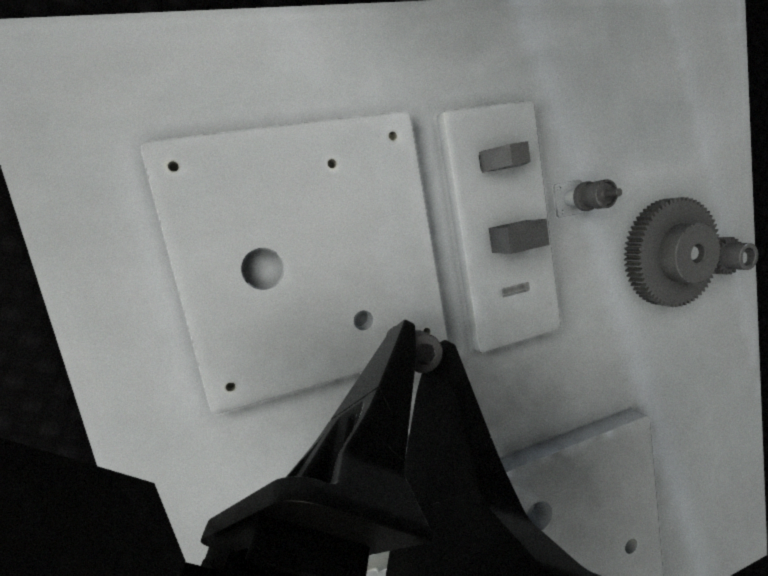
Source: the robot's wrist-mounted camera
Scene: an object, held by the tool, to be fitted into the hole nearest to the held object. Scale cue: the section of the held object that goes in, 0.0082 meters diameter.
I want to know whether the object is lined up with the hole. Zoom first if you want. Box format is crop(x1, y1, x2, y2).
crop(330, 290, 450, 410)
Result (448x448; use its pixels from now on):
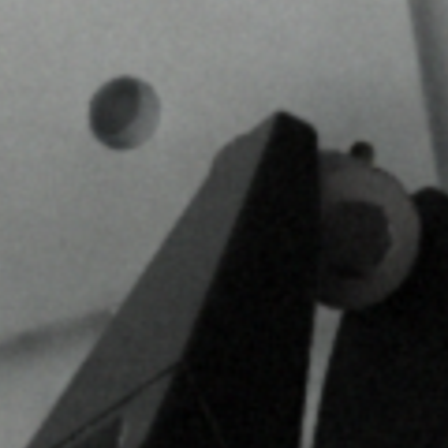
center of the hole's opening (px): (126, 113)
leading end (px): (246, 172)
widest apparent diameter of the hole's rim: 74 px
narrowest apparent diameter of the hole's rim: 69 px
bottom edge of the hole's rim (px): (126, 150)
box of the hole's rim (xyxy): [90, 77, 161, 150]
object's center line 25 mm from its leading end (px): (342, 231)
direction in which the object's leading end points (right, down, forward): [-0.32, -0.11, 0.94]
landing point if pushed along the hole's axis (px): (159, 118)
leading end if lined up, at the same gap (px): (207, 167)

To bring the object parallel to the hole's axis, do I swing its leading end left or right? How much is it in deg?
right, 0.4°

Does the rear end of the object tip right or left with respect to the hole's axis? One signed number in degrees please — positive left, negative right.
-0.4

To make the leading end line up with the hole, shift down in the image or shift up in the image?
up

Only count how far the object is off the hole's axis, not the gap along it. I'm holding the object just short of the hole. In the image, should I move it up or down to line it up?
up
